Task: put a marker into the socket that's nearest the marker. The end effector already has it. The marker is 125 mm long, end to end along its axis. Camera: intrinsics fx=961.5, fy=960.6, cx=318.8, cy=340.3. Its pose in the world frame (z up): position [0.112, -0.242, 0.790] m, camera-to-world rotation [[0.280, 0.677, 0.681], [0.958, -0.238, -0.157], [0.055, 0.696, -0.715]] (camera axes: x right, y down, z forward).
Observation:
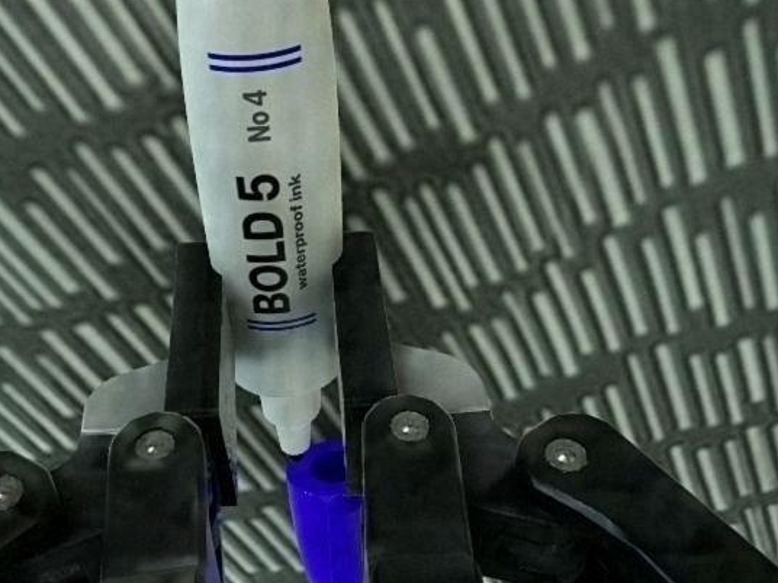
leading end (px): (297, 462)
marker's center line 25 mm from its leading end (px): (290, 401)
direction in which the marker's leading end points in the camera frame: [0.03, 0.57, 0.82]
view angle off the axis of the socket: 40.9 degrees
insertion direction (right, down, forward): [0.06, 0.75, 0.66]
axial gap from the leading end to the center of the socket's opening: 3.9 mm
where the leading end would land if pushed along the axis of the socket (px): (298, 474)
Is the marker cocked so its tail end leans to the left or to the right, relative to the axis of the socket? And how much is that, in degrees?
right, 0.7 degrees
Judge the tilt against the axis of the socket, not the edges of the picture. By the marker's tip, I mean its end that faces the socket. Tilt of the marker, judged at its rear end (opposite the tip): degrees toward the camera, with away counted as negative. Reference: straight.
13.5°
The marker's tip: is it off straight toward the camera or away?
Away, by 13.5°.
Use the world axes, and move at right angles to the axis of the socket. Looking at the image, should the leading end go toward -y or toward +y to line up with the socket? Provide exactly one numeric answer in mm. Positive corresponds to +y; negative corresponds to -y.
8.4
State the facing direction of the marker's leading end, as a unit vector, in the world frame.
[0.95, -0.24, -0.19]
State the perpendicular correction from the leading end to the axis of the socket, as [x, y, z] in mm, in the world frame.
[2.0, 8.4, -1.2]
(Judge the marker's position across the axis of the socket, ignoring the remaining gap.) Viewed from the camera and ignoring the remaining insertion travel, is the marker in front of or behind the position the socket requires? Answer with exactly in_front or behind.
in_front
